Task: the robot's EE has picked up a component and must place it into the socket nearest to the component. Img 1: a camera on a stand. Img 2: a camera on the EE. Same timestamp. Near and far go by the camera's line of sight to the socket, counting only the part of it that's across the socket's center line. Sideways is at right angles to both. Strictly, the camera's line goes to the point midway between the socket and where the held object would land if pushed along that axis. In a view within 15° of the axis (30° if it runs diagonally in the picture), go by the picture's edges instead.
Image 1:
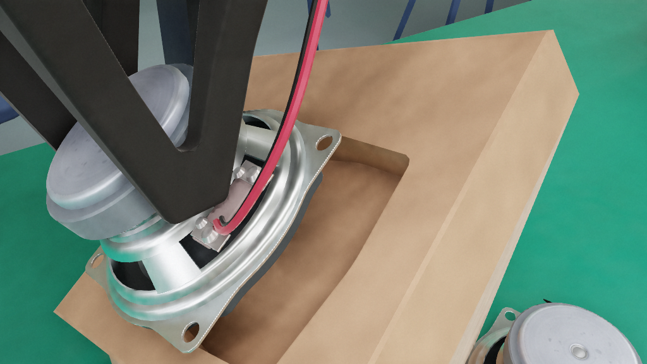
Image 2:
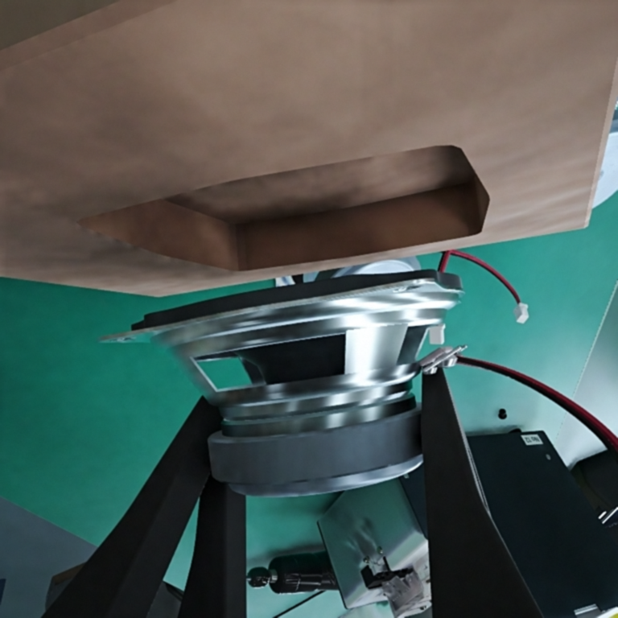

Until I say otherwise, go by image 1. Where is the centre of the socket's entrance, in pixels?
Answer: (266, 230)

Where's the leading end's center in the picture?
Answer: (210, 213)

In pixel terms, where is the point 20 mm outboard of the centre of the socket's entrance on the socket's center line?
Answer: (220, 186)

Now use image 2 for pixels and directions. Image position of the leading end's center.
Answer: (302, 304)

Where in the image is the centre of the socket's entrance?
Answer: (310, 229)

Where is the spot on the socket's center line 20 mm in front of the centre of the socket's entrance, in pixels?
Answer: (318, 326)

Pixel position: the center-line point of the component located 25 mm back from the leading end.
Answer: (319, 421)

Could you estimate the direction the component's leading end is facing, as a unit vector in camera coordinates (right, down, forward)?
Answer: [-0.14, -0.99, 0.10]

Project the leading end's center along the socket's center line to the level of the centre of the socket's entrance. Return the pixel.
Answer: (296, 238)

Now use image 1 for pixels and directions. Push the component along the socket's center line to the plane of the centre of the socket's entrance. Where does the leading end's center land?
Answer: (243, 243)

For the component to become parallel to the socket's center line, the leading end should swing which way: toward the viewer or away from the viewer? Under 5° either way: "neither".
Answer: neither

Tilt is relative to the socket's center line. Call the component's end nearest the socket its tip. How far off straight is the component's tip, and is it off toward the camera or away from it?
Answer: 3.0°, away from the camera

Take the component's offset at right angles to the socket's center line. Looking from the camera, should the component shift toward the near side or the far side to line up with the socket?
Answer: Near side

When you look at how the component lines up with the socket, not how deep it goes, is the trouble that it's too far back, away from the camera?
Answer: Yes

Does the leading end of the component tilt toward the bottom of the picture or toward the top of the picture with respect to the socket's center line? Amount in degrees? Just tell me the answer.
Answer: 1.0° up
